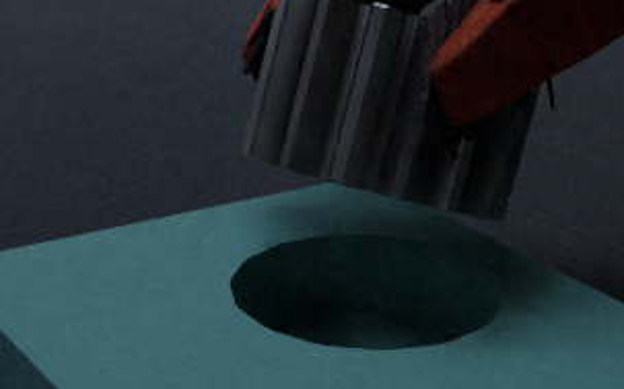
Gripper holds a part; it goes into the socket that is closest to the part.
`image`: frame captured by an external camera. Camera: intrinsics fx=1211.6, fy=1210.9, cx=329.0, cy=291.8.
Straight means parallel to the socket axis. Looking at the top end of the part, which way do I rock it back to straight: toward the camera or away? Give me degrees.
Toward the camera, 18°
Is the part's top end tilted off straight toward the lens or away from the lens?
Away from the lens, 18 degrees.
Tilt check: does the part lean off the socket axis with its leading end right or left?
left
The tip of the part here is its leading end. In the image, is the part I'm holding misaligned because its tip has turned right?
No
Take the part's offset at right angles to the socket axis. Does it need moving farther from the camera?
No.
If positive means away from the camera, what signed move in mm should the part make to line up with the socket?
-6.2 mm
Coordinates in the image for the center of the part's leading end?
(371, 187)
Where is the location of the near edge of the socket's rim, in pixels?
(363, 349)
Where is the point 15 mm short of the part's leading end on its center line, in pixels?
(395, 93)
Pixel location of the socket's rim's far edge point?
(369, 234)
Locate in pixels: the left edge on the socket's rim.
(230, 279)
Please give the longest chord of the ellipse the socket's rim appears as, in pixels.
272
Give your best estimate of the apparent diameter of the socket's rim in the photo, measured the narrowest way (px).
114
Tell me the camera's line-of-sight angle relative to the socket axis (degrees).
65
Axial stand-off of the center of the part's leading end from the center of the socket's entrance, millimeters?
14.2 mm
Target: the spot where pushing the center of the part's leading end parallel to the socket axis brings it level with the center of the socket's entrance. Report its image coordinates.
(367, 270)
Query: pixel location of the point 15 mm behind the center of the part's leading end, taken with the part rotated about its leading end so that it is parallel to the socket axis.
(376, 94)
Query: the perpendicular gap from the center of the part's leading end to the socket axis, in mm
6.2
